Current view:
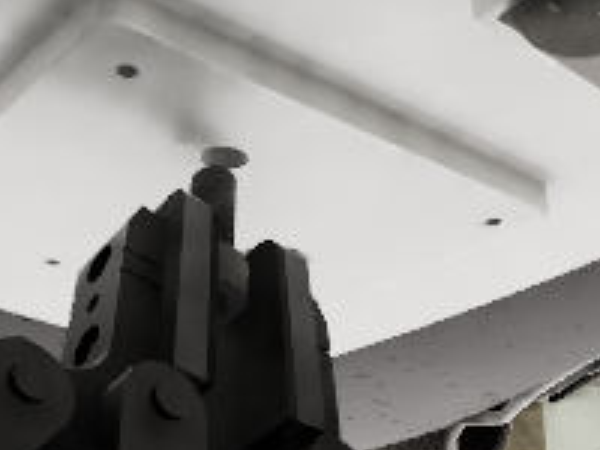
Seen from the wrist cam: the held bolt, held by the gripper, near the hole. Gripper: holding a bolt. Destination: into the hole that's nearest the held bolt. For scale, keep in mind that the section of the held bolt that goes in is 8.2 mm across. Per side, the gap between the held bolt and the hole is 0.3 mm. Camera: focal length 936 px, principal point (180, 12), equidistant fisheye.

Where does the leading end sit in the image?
(213, 181)
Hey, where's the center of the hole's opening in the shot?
(223, 158)
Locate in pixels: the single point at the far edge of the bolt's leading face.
(212, 197)
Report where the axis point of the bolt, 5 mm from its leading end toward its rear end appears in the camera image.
(212, 200)
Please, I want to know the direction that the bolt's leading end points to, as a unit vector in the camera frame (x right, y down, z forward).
[0.07, -0.54, 0.84]
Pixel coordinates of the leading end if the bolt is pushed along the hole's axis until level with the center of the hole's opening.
(215, 151)
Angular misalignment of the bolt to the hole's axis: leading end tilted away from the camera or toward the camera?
Away
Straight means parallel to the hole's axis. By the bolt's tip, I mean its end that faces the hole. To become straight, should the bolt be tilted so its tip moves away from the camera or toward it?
It should be tilted so its tip moves toward the camera.
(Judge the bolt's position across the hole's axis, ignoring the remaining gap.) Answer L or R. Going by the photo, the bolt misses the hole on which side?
L
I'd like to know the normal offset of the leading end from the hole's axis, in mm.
3.1 mm
